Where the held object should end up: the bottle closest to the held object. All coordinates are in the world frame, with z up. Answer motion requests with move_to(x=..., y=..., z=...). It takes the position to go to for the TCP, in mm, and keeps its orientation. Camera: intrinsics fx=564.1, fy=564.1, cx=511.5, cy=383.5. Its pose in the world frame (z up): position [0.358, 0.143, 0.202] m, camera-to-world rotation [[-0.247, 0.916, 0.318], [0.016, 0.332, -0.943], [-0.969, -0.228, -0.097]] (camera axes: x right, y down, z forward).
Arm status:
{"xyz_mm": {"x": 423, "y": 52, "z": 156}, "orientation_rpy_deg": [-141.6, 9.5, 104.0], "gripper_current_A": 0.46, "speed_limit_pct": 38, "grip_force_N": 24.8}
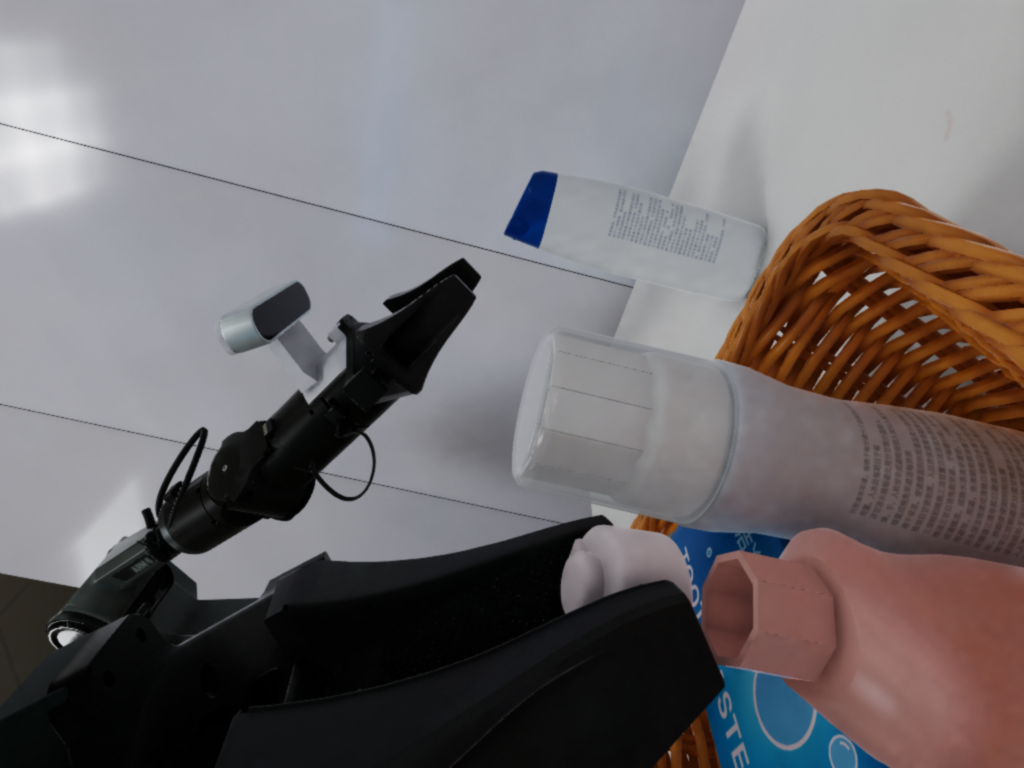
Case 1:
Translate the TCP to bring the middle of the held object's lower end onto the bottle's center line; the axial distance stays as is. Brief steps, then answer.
Now at {"x": 423, "y": 52, "z": 156}
Move by {"x": -9, "y": 11, "z": 0}
x: 423 - 9 = 414
y: 52 + 11 = 63
z: 156 + 0 = 156
Answer: move_to(x=414, y=63, z=156)

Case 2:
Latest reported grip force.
24.8 N
